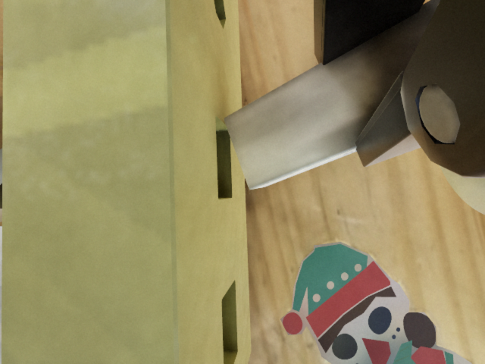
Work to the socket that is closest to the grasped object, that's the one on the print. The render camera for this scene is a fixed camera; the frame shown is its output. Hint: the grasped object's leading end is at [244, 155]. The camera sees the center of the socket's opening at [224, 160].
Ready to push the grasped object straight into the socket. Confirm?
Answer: No. Tilt the grasped object's rear end 19° toward the bottom of the picture and 10° further from the camera, pivoting on its leading end. Shift the grasped object 1.4 mm toward the bottom of the picture and 1.7 mm nearer to the camera. Then push it straight in.

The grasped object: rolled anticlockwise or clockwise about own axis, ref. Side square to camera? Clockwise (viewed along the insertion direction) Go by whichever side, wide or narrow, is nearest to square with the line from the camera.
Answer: clockwise

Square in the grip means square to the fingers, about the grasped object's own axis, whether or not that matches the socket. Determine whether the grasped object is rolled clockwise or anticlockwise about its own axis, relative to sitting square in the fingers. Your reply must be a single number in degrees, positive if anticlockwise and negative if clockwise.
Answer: 4

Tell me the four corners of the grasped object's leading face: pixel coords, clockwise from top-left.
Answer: [222, 117], [241, 126], [264, 187], [248, 190]

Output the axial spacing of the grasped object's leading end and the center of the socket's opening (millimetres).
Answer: 6.8 mm

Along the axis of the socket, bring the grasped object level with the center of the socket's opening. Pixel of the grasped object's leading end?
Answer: [225, 156]
